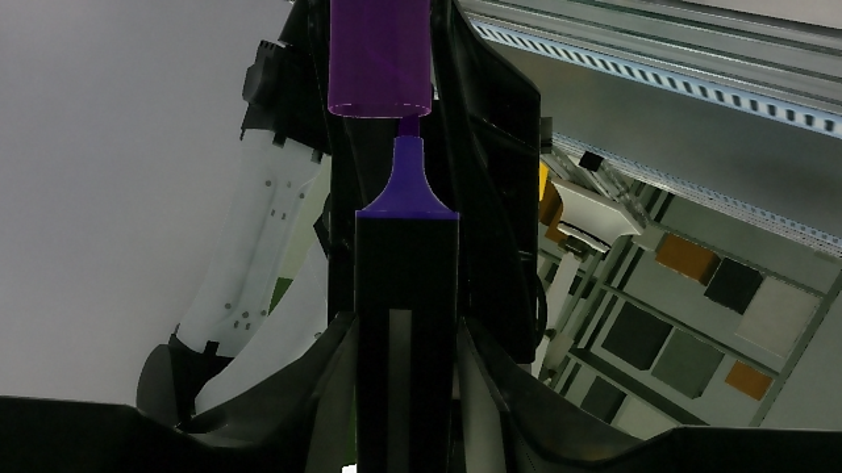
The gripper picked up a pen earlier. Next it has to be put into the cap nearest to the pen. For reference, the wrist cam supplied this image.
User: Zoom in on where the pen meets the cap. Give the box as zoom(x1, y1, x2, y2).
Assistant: zoom(290, 0, 560, 270)
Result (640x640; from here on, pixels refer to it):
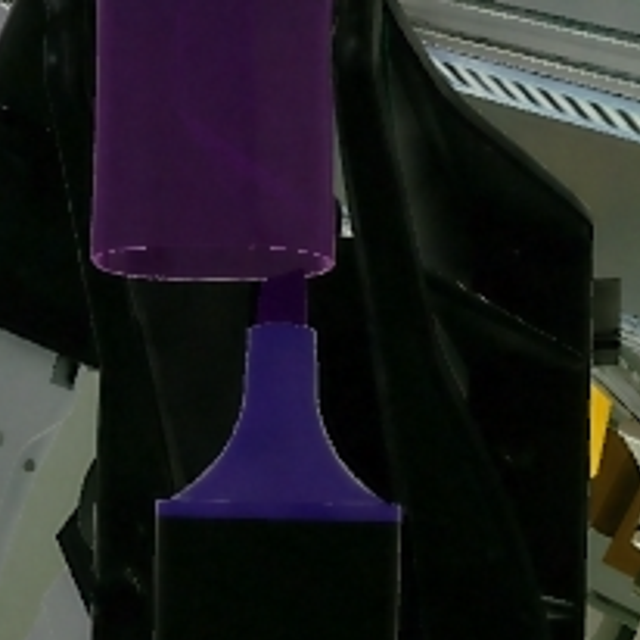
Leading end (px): (284, 268)
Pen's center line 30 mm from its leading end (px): (278, 539)
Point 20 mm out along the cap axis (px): (210, 444)
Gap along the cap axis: 0.3 mm
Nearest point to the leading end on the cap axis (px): (213, 266)
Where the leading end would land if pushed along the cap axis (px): (284, 266)
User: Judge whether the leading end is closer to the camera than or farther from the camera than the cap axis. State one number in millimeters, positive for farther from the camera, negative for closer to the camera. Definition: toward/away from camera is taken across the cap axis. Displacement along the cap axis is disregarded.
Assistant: 0.2
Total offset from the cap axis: 7.9 mm
